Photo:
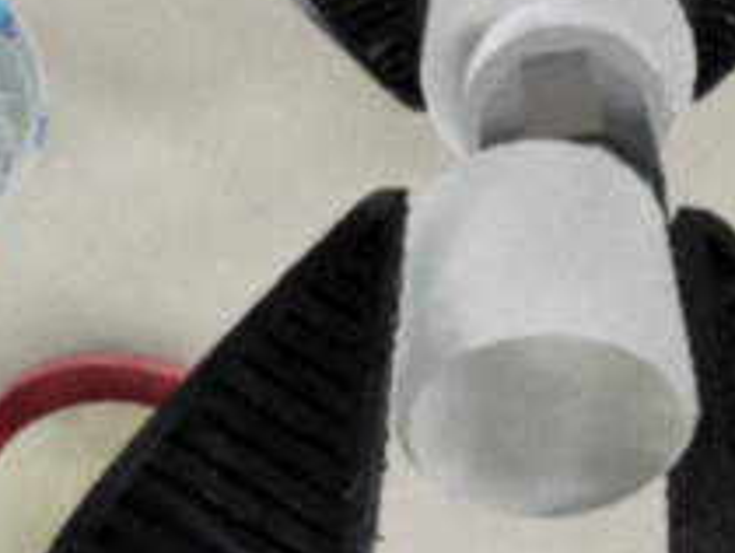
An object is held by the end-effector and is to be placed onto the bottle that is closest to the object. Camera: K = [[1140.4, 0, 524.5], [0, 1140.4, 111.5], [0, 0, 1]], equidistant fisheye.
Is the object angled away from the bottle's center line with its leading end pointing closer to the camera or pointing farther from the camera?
Closer
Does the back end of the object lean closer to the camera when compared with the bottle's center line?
No
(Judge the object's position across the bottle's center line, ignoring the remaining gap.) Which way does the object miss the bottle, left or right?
left
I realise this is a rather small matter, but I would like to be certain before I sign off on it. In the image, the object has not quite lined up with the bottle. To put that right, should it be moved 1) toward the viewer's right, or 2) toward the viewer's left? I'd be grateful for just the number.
1
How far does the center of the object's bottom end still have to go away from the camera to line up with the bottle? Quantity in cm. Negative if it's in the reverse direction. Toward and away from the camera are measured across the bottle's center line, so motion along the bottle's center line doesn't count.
0.05
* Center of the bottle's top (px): (575, 218)
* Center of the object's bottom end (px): (537, 247)
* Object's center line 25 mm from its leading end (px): (545, 422)
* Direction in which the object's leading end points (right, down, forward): [-0.02, -0.52, 0.85]
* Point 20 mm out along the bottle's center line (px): (588, 324)
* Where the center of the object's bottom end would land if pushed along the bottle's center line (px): (535, 217)
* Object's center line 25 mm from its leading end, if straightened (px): (545, 399)
